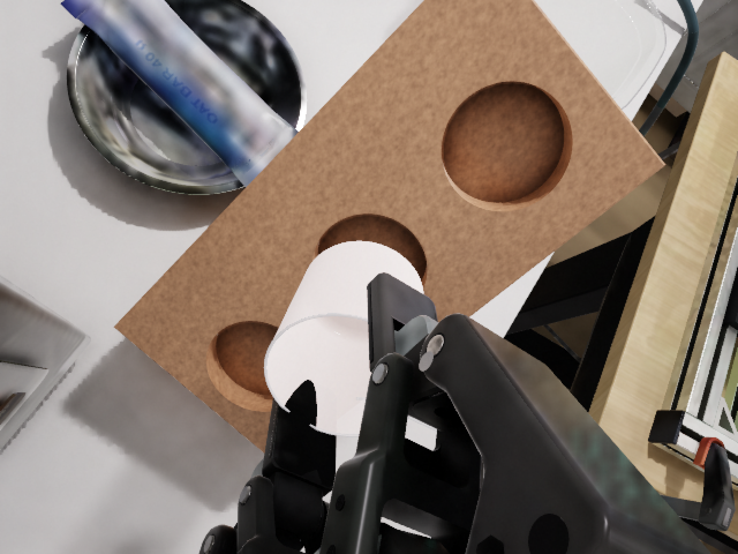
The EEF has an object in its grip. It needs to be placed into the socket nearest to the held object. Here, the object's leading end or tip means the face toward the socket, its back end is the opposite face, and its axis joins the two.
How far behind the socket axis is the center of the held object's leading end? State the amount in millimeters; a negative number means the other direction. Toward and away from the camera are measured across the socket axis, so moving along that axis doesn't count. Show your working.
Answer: Leading end at (363, 290), socket at (369, 269)
Gap along the axis ≈ 22.0 mm
Pushed straight in, it lands at (369, 268)
Its miss has a component of 0.9 px toward the viewer
Scale that way ≈ 2.3 px/mm
Offset = 0.9 / 2.3 = 0.4 mm
Final answer: -0.4
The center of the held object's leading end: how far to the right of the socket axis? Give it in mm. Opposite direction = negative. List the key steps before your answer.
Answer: Leading end at (363, 290), socket at (369, 269)
Gap along the axis ≈ 22.0 mm
Pushed straight in, it lands at (369, 268)
Its miss has a component of 0.2 px to the left
Scale that way ≈ 2.48 px/mm
Offset = 0.2 / 2.48 = 0.1 mm
Final answer: -0.1
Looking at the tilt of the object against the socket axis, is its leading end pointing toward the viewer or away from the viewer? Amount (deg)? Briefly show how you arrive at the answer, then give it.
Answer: If it were straight, the object would be seen about 25° from end-on
It's seen about 34° from end-on
Its back end leans 34 - 25 = 9° away from the viewer, so its leading end points toward the viewer
Final answer: Toward, 9°
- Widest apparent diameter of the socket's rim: 115 px
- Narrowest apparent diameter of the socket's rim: 106 px
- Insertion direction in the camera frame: [0.09, -0.38, 0.92]
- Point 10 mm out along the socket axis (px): (366, 279)
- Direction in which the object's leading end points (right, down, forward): [0.12, -0.53, 0.84]
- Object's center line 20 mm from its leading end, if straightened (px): (357, 315)
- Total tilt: 10°
